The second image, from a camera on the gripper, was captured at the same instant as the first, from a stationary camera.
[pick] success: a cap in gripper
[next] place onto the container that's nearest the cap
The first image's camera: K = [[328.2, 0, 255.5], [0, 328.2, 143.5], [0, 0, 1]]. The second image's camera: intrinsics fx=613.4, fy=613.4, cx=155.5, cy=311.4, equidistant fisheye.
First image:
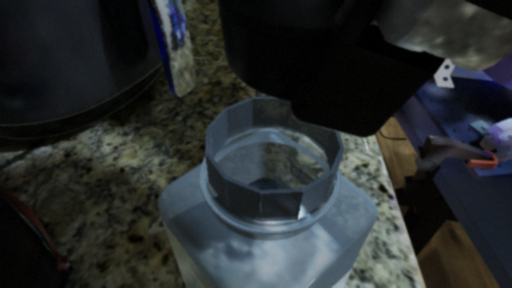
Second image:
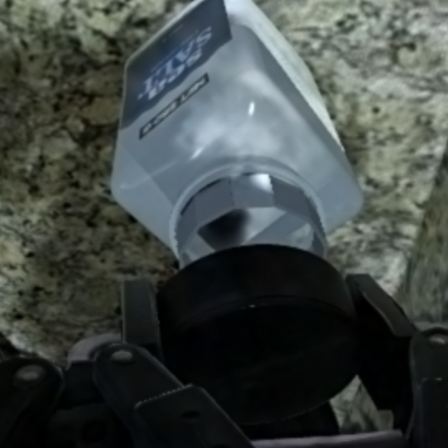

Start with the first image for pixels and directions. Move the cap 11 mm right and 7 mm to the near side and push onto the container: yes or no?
No. That move goes the wrong way. Tilt the cap's back end 5° right and 4° to the far side, pivoting on its leading end. Move the cap 11 mm left and 7 mm to the near side. Then guide it straight on.
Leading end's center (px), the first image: [319, 42]
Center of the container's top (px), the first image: [273, 138]
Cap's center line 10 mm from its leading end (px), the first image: [321, 9]
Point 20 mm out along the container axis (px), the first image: [276, 92]
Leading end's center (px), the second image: [250, 315]
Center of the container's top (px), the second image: [254, 264]
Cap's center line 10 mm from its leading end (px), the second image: [255, 345]
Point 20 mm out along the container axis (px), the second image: [260, 309]
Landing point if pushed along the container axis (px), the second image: [239, 236]
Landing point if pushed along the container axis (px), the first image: [305, 128]
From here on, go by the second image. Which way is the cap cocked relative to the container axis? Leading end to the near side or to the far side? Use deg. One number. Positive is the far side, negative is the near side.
-6
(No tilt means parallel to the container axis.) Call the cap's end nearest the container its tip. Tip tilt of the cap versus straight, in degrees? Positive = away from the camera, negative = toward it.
-6°
